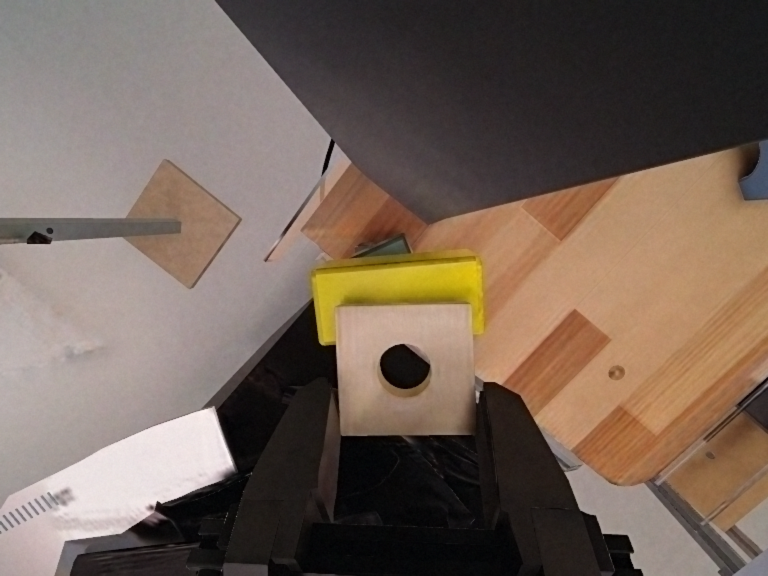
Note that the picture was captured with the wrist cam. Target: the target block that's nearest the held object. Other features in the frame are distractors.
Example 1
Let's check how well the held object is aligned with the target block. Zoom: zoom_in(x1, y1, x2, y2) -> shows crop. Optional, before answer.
zoom_in(290, 170, 670, 550)
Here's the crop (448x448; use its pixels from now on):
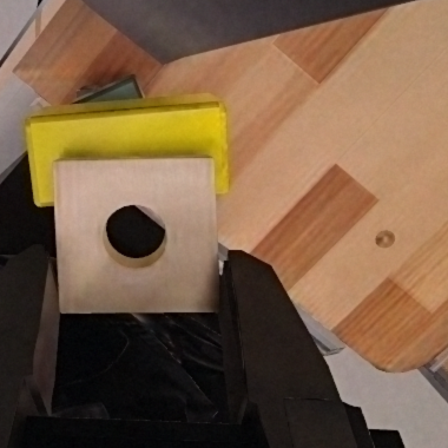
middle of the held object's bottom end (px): (136, 227)
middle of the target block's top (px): (126, 156)
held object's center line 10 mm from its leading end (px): (135, 235)
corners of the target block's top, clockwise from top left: (22, 118), (226, 100), (230, 194), (34, 208)
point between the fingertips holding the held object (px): (137, 274)
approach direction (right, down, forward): [0.06, -0.18, 0.98]

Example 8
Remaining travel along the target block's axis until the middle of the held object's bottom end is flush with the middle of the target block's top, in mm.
Can't tell exactly when looking along the axis: roughly 0 to 12 mm. A look from the side would help.
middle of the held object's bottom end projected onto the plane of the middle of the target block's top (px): (136, 220)
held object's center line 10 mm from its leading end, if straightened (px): (136, 241)
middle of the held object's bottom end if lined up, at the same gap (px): (126, 160)

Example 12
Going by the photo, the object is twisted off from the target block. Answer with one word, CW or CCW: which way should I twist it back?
CCW

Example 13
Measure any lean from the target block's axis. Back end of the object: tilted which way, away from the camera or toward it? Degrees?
Toward the camera, 9°

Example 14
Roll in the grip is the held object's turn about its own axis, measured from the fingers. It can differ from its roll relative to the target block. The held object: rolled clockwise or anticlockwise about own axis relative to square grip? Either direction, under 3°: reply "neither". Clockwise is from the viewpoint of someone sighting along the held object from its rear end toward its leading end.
neither

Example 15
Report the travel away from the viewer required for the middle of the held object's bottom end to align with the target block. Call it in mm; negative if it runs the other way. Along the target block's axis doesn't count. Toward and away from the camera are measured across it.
-19.7

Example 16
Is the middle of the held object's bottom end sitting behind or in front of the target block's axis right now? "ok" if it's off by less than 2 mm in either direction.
behind

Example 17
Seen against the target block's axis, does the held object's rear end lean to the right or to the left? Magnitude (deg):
left, 2°
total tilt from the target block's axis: 9°
